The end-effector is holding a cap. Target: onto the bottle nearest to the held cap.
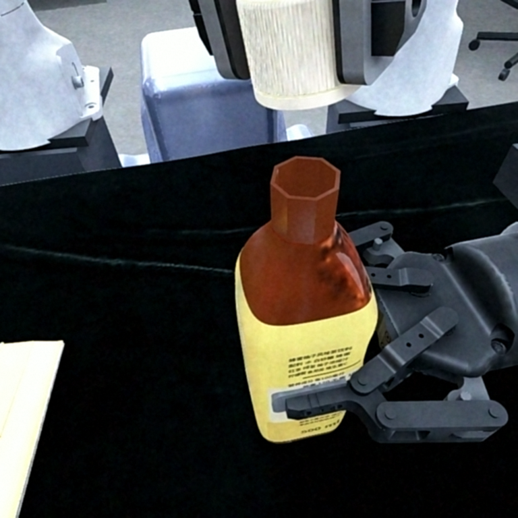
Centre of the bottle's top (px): (305, 176)
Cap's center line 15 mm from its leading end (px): (302, 28)
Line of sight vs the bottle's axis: 52°
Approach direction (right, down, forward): [0.05, 0.64, 0.76]
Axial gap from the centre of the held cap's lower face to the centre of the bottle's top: 31 mm
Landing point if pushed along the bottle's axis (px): (305, 177)
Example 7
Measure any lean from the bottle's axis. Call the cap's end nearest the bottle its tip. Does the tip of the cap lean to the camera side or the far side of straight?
It leans to the camera side, by 5°.
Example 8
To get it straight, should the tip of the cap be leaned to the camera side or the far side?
Lean it 5° to the far side.
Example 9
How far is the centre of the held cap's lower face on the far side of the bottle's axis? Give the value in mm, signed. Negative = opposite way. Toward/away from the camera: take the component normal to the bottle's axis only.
0
